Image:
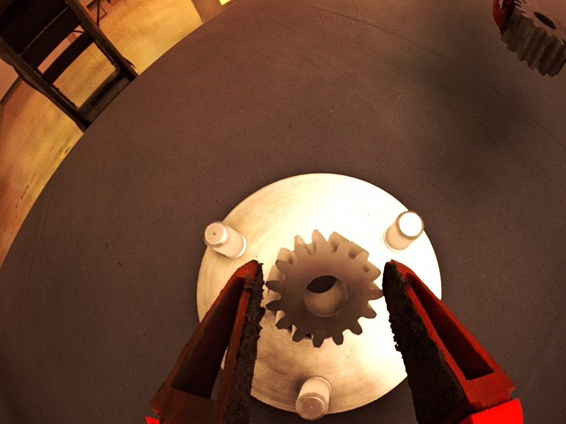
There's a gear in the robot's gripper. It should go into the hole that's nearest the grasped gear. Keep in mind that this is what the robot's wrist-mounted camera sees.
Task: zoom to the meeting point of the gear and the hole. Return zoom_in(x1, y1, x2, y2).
zoom_in(200, 170, 430, 400)
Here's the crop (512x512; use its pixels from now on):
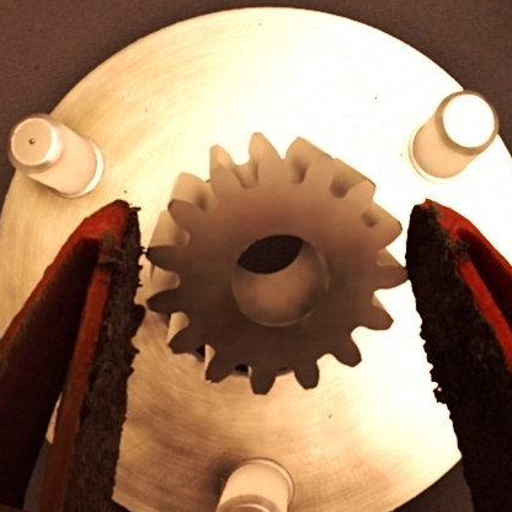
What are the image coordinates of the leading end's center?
(265, 237)
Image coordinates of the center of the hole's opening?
(257, 271)
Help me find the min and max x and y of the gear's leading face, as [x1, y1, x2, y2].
[158, 131, 370, 334]
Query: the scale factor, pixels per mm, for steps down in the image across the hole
4.2
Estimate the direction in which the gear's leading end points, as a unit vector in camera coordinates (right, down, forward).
[0.04, -0.03, 1.00]
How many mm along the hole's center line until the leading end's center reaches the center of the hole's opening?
Can't tell exactly when looking along the axis: about 13 to 28 mm. A look from the side would help.
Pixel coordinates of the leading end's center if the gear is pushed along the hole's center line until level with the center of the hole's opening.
(270, 246)
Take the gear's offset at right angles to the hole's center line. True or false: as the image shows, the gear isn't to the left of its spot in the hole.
True
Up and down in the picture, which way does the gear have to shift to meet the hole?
Down
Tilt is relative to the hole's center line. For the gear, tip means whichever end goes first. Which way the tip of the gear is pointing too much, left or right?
It points too much to the left.
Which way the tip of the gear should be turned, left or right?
It should be turned to the right.
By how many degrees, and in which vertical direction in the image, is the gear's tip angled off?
21.2° up
